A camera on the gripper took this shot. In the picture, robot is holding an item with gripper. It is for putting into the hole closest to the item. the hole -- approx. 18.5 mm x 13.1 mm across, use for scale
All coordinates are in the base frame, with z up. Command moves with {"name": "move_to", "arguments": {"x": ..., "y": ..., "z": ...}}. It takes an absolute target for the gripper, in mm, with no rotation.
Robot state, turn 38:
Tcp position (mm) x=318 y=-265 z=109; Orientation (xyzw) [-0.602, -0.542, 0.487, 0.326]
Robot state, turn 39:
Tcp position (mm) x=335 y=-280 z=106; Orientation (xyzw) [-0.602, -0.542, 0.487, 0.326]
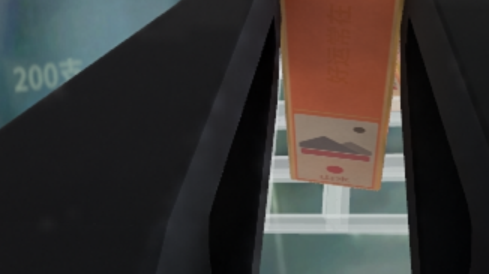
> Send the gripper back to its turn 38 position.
{"name": "move_to", "arguments": {"x": 318, "y": -265, "z": 109}}

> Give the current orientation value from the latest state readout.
[-0.602, -0.542, 0.487, 0.326]
